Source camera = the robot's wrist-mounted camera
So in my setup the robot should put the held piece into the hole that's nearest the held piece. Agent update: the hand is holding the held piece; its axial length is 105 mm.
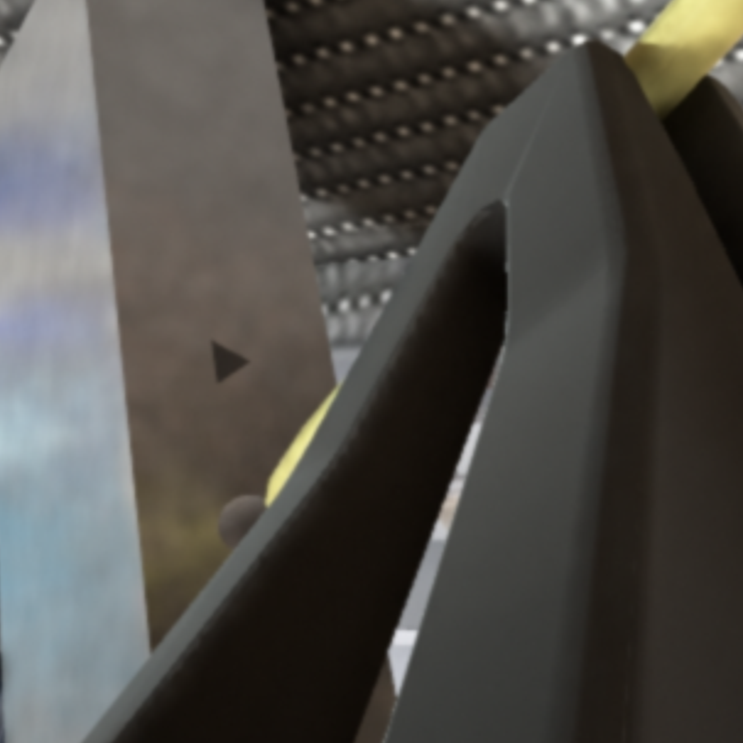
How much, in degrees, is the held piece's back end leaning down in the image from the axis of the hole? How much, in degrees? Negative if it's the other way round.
-16.0
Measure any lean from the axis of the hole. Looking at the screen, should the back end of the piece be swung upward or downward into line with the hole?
downward
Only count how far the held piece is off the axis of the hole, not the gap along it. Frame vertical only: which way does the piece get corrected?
Toward the bottom
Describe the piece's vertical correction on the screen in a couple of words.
Move it down
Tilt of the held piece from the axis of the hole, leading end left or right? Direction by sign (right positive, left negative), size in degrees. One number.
-1.5
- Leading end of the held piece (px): (271, 503)
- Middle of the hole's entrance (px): (250, 524)
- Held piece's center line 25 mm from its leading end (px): (409, 349)
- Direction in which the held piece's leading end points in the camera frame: [-0.56, 0.69, 0.46]
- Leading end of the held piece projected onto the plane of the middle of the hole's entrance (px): (249, 517)
